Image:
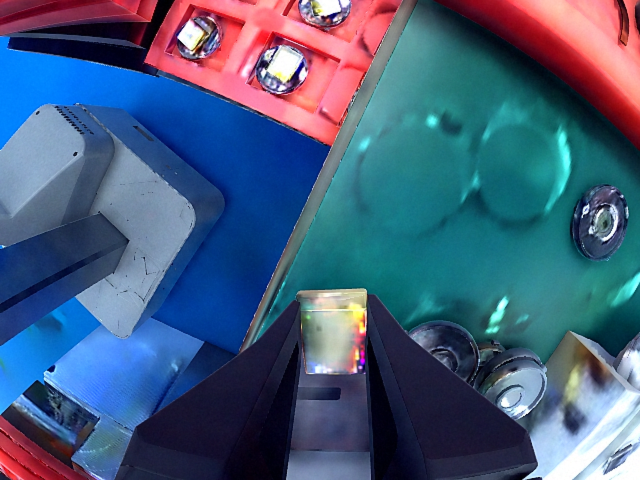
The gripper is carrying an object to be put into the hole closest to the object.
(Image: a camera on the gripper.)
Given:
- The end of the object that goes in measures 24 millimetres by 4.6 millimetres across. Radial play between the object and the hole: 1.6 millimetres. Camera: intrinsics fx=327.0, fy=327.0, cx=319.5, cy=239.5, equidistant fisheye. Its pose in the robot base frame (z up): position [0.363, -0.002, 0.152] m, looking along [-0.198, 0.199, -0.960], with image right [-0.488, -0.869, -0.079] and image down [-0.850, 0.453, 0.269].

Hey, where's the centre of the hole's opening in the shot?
[306, 393]
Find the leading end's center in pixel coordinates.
[337, 371]
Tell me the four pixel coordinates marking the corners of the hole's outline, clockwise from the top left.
[276, 386], [341, 387], [339, 400], [272, 398]
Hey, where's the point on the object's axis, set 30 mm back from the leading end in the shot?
[331, 300]
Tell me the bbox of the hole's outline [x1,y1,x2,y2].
[272, 386, 341, 400]
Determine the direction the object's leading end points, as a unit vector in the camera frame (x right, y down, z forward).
[0.08, 0.98, 0.21]
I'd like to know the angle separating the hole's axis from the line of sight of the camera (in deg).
48.4°
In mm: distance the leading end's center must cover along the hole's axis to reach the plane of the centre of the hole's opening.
11.6 mm
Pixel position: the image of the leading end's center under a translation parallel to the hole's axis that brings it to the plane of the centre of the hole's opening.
[339, 393]
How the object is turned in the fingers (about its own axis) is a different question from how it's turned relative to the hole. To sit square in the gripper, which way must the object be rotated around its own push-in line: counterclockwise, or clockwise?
It must be rotated counterclockwise, by 4.2 degrees.
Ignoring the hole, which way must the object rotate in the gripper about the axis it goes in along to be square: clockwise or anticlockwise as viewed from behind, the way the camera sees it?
anticlockwise
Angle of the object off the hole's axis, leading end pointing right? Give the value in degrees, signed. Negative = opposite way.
-0.7
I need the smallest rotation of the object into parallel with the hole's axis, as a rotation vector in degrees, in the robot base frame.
[-1, -3, 0]
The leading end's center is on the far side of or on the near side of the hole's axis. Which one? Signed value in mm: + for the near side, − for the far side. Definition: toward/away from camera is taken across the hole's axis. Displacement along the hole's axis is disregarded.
2.6
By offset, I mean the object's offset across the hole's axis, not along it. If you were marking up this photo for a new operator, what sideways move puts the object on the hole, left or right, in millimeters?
Left, 12.8 mm
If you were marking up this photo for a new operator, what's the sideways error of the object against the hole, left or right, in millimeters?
Right, 12.8 mm
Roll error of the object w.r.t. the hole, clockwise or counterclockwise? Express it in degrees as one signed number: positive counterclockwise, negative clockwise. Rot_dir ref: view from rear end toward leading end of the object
-0.3
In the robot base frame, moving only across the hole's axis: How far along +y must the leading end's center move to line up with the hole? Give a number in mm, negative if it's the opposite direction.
12.0
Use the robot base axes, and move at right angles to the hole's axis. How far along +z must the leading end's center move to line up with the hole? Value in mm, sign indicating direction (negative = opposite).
-0.6
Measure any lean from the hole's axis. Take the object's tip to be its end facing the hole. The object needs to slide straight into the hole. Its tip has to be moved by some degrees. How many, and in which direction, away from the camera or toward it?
3.3 degrees, away from the camera.
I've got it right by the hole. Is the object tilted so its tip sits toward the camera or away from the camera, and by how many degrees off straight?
Tip toward the camera, 3.3°
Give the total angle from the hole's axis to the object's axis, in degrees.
3.4°
